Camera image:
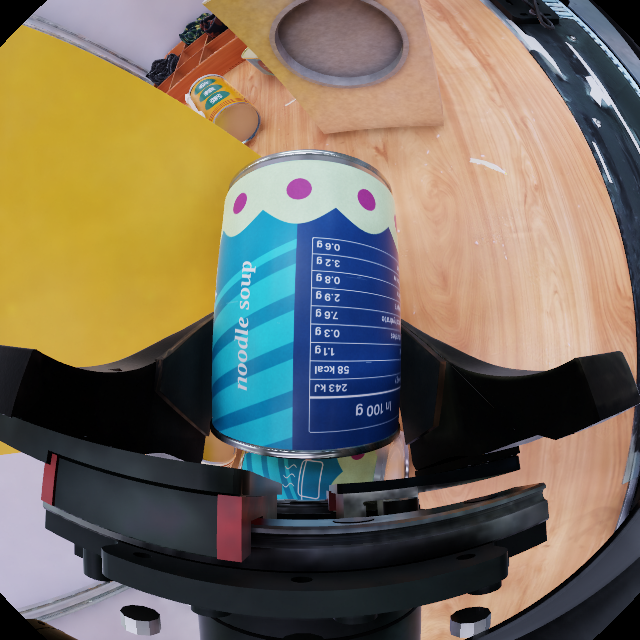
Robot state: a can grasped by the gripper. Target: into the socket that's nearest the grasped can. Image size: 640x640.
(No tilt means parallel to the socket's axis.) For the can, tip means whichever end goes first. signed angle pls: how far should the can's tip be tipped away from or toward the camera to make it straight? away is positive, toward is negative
-8°
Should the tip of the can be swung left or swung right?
It should be swung right.
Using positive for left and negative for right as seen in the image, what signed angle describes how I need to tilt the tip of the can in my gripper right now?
-6°
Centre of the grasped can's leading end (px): [310, 199]
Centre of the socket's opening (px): [338, 45]
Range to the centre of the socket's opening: 23.6 cm
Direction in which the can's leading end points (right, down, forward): [0.02, -0.99, 0.11]
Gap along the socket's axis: 131 mm
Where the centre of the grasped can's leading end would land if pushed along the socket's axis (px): [338, 44]
